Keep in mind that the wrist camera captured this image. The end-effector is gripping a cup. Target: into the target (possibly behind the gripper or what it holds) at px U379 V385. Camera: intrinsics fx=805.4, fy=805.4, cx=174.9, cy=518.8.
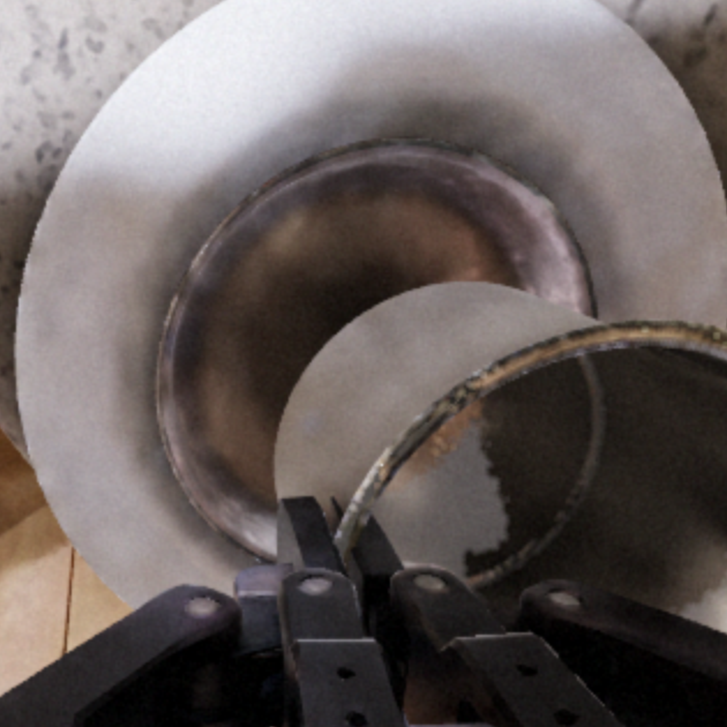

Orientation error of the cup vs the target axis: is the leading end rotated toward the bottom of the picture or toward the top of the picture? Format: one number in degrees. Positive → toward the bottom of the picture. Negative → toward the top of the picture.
-0.1
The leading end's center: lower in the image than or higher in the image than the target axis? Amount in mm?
lower, 12.3 mm
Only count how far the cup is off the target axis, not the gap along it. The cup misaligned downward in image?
Yes
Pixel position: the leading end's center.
(437, 451)
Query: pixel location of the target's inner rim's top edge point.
(405, 147)
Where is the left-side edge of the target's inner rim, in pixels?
(163, 390)
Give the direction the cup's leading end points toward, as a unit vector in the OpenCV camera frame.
[-0.06, -0.41, 0.91]
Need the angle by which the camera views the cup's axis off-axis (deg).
28.9°
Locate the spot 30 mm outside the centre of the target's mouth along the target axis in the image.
(414, 415)
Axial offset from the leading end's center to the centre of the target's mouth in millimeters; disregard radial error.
24.5 mm
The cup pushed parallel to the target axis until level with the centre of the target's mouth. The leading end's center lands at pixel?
(407, 425)
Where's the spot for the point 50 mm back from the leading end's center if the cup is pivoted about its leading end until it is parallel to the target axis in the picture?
(522, 527)
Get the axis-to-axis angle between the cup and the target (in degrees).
0.9°
